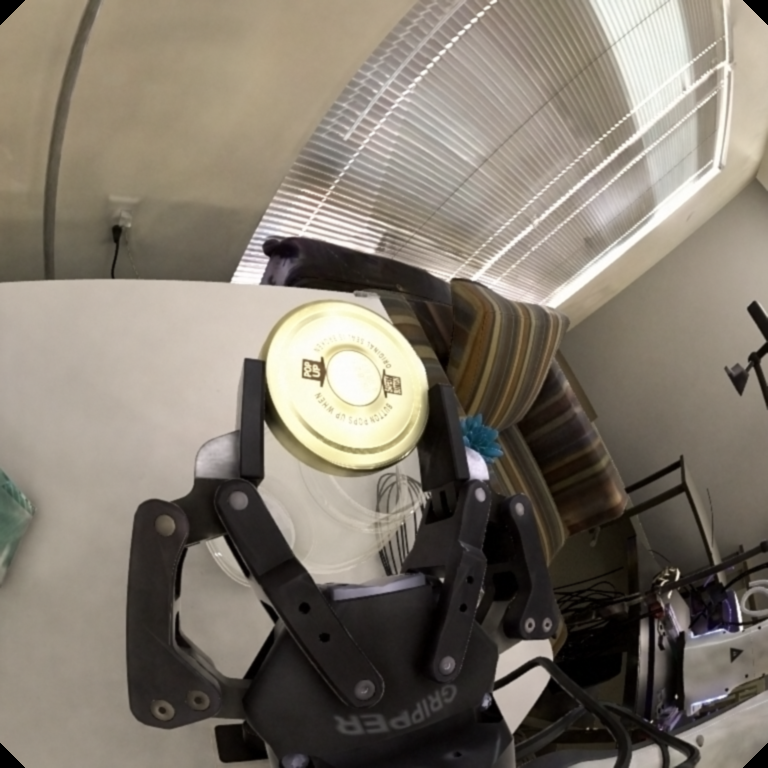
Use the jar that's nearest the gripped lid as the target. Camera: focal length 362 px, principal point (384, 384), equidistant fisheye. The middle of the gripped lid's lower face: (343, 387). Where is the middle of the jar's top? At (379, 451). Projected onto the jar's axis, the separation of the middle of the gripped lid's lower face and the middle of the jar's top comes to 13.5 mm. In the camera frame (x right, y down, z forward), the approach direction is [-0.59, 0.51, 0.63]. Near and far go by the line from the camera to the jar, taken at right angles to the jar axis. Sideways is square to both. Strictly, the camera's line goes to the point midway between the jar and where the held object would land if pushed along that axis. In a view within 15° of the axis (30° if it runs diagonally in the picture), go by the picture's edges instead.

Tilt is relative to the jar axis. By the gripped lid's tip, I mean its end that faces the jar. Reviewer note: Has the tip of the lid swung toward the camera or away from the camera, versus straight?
The tip has swung 11.8° away from the camera.
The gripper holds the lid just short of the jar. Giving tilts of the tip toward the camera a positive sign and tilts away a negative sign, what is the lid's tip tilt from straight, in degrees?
-11.8°
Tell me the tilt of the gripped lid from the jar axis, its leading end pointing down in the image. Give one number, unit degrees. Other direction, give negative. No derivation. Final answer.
-2.7
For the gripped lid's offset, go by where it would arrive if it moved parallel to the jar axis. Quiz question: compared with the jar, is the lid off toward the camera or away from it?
Toward it
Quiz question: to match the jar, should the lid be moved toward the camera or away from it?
Away from it
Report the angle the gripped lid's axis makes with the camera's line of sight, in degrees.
34.0
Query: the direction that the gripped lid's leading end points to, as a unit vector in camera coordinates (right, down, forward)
[-0.50, 0.39, 0.77]
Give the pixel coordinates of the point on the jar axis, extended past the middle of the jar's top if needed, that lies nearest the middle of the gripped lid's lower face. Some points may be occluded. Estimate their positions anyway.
(400, 437)
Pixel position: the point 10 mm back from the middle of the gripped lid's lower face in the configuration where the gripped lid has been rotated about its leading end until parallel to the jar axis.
(358, 373)
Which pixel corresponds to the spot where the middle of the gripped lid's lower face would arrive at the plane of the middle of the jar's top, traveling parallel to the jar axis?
(326, 405)
